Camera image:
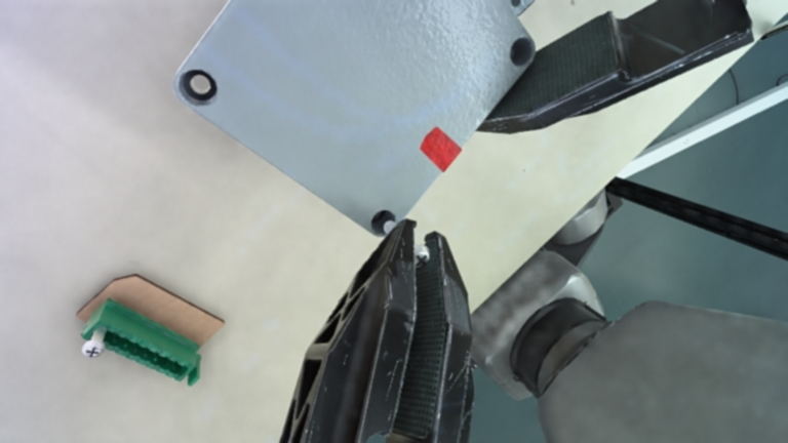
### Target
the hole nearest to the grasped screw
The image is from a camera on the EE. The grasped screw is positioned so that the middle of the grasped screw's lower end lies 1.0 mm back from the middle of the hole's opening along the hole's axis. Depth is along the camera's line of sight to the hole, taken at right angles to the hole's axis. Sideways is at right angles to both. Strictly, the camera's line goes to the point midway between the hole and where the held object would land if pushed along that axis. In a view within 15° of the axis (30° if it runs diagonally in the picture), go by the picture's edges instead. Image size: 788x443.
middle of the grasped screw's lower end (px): (388, 225)
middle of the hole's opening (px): (383, 222)
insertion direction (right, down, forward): [-0.38, -0.37, 0.84]
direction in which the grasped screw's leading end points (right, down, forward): [-0.38, -0.38, 0.84]
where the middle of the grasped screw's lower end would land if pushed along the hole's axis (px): (387, 224)

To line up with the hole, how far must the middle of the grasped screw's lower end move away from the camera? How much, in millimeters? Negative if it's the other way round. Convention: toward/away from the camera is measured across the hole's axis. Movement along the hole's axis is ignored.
-1.7

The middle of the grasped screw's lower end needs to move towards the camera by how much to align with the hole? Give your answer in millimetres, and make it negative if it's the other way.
1.7
